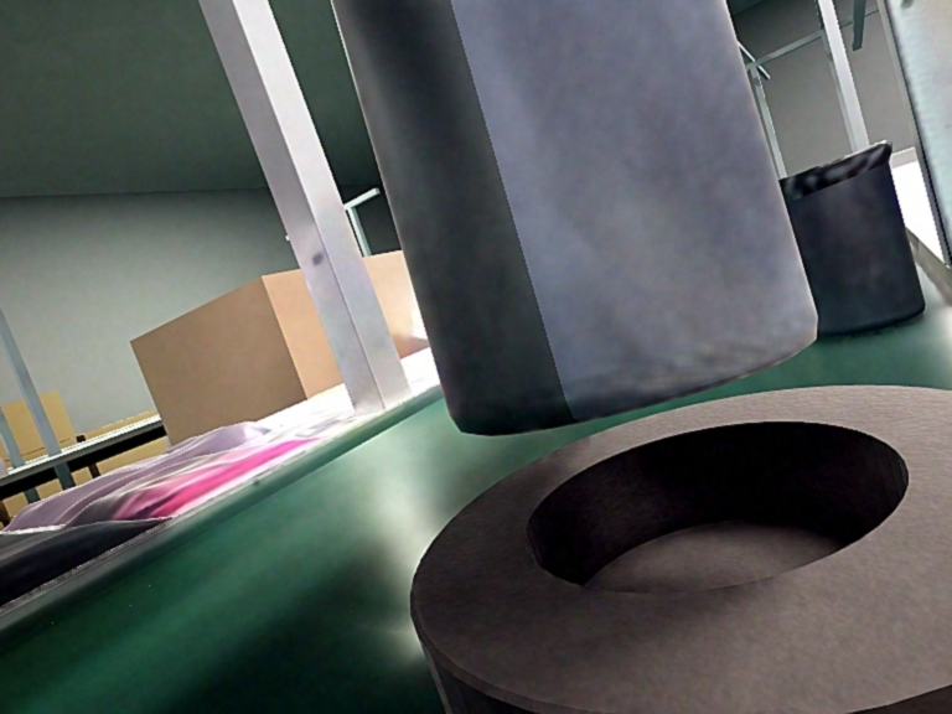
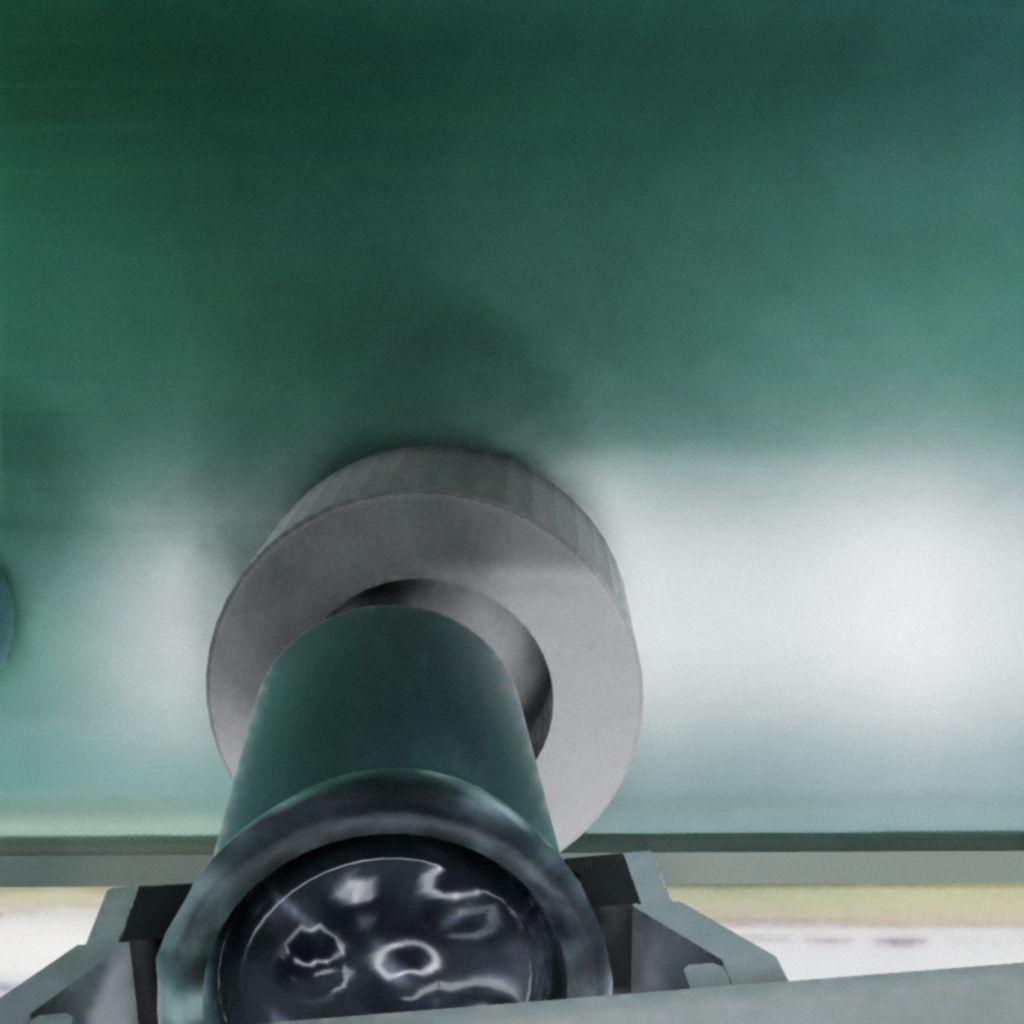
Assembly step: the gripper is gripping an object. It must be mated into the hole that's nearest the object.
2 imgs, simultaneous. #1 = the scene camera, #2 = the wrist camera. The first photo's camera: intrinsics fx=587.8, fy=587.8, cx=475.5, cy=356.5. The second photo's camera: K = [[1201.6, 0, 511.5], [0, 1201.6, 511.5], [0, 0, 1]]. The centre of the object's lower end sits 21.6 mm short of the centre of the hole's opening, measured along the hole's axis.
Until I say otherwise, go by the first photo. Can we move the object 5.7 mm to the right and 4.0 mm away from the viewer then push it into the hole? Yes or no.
No. Tilt the object's rear end 7° toward the viewer, pivoting on its leading end. Then make that move, and push it straight in.
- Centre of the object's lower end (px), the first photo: (626, 388)
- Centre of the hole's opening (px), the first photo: (693, 489)
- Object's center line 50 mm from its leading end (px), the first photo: (544, 104)
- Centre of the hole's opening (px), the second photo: (423, 701)
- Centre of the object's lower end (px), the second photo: (388, 725)
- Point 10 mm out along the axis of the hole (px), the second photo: (420, 719)
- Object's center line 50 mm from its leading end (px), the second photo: (388, 839)
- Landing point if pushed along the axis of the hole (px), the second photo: (399, 686)
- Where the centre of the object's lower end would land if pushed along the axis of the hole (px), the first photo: (663, 505)
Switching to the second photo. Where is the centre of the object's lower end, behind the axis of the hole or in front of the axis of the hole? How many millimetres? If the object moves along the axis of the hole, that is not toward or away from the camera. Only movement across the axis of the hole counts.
In front, 2.3 mm
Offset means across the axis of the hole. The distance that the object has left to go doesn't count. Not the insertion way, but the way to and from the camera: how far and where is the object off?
2.3 mm too close to the camera
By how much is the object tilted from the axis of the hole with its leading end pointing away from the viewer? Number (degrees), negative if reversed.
3
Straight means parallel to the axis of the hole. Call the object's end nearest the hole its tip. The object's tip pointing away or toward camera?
away
